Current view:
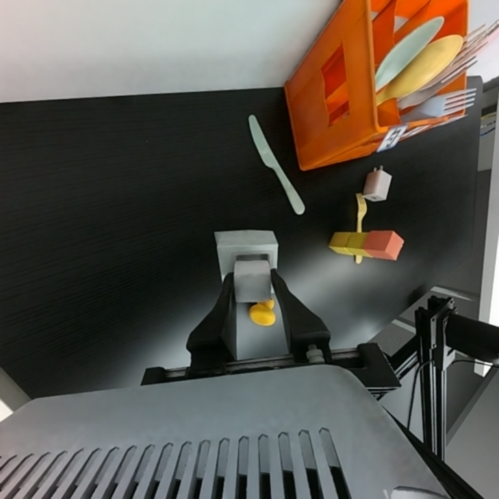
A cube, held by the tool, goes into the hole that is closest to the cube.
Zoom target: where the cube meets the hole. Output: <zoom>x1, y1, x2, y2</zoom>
<zoom>210, 220, 310, 320</zoom>
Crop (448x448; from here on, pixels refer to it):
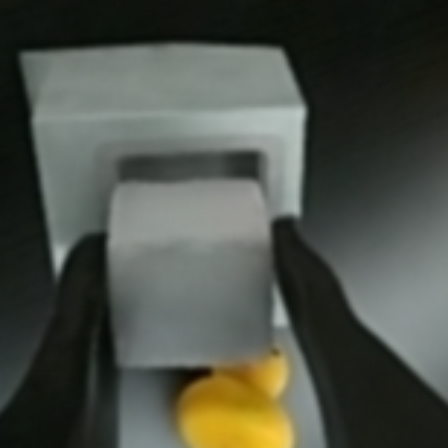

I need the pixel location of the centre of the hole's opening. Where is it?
(191, 216)

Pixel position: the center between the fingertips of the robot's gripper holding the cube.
(186, 252)

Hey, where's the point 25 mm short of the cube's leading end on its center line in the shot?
(188, 300)

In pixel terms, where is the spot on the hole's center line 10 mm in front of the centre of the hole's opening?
(192, 241)

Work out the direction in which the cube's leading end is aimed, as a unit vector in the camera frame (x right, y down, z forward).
[-0.01, -0.35, 0.94]

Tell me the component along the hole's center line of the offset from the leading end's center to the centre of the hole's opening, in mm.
4.9 mm

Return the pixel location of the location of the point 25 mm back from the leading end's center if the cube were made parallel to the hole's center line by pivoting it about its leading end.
(189, 313)

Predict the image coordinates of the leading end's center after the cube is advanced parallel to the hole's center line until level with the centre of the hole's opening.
(185, 227)

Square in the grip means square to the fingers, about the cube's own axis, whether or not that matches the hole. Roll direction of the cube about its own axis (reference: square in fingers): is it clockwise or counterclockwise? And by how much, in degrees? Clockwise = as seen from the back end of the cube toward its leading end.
Clockwise, 7°

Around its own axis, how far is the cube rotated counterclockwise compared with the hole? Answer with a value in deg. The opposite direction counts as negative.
-1

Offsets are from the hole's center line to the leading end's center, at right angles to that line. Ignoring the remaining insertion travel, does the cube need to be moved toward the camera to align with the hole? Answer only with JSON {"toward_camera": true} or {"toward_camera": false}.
{"toward_camera": true}

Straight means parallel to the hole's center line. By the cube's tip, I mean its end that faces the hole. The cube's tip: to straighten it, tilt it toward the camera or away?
Toward, by 7°.

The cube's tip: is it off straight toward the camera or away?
Away, by 7°.

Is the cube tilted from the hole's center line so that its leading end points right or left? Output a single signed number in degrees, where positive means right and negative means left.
0
